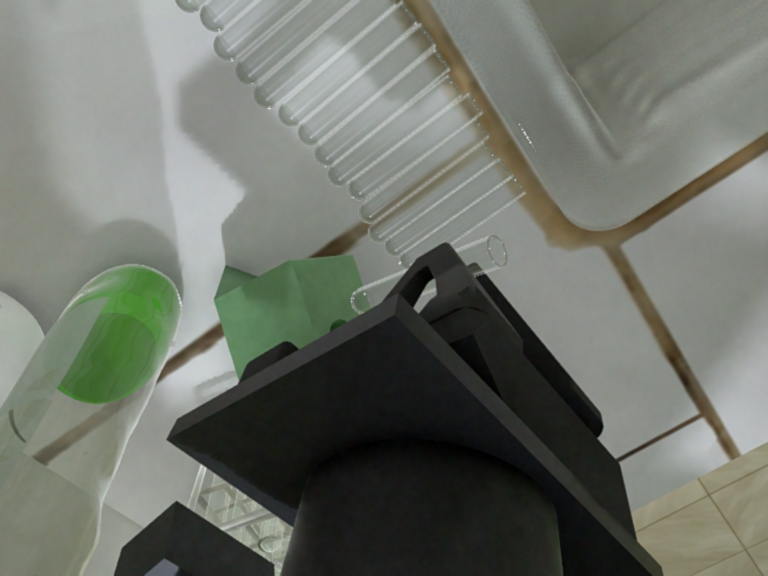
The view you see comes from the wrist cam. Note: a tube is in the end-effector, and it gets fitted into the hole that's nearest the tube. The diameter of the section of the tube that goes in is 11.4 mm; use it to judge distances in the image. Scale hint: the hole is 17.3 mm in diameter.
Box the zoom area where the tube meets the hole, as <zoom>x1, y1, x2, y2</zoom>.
<zoom>260, 230, 430, 400</zoom>
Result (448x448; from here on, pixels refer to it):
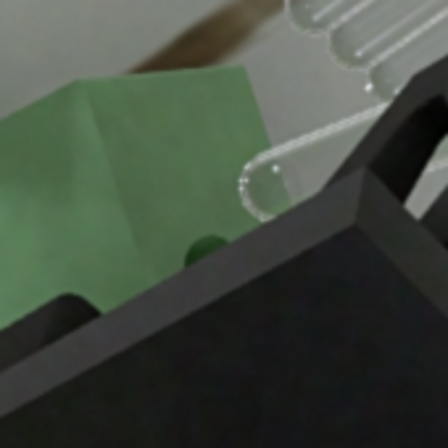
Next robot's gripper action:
Swing the tube's rear end 8° farther from the camera, pivoting on its leading end. Move the tube 11.7 mm down in the image and 2.8 mm closer to the camera. Then guide it straight in.
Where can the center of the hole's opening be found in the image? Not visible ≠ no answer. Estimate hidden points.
[221, 286]
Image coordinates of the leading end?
[252, 195]
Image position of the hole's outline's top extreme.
[201, 236]
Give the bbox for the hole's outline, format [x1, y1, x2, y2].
[184, 235, 257, 338]
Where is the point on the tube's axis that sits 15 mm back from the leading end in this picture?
[317, 171]
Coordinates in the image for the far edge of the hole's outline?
[252, 272]
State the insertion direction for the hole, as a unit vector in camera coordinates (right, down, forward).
[-0.76, 0.32, 0.56]
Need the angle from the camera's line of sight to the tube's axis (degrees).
45°
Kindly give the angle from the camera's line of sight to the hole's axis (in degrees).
50°
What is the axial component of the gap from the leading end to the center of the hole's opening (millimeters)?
10.5 mm
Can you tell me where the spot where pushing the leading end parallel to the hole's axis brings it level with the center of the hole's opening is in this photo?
[205, 215]
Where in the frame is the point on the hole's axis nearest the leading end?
[269, 268]
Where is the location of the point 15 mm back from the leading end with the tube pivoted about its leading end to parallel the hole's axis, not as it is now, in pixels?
[323, 165]
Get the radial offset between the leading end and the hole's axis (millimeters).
12.0 mm
